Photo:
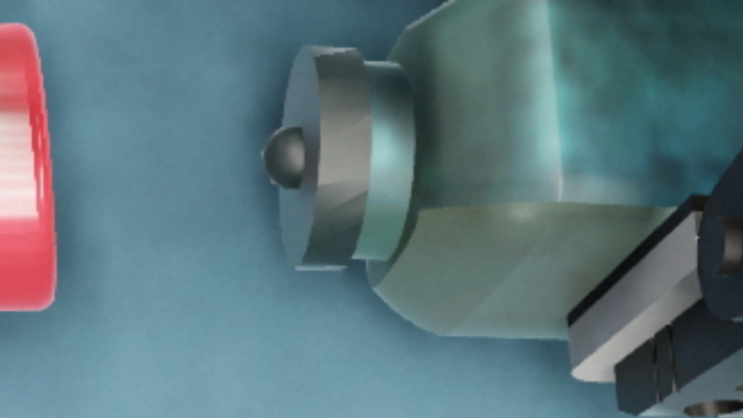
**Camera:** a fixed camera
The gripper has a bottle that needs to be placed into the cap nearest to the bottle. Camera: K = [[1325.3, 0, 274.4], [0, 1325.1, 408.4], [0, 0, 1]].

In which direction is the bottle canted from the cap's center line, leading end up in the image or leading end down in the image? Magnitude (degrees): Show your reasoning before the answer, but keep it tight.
Leading end at (262, 156)
50 mm back along its center line: (700, 180)
If it were straight, that would be at (689, 136)
The difference has a component of 43.8 px down in the image
At about 8.97 px/mm, that's 43.8 / 8.97 = 4.9 mm
Its back end leans asin(4.9 / 50) = 6° that way, so its leading end points up in the image
=> 6° up
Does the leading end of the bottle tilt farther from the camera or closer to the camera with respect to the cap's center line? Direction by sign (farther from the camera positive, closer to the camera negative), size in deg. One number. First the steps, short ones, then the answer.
Leading end at (262, 156)
50 mm back along its center line: (700, 180)
If it were straight, that would be at (689, 136)
The difference has a component of 14.4 px closer to the camera
At about 4.67 px/mm, that's 14.4 / 4.67 = 3.1 mm
Its back end leans asin(3.1 / 50) = 4° that way, so its leading end points farther from the camera
=> 4
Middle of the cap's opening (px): (42, 168)
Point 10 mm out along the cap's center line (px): (140, 164)
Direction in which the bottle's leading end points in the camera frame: [-0.98, -0.02, -0.17]
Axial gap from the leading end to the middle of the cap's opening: 23.1 mm
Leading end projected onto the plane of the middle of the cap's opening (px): (42, 166)
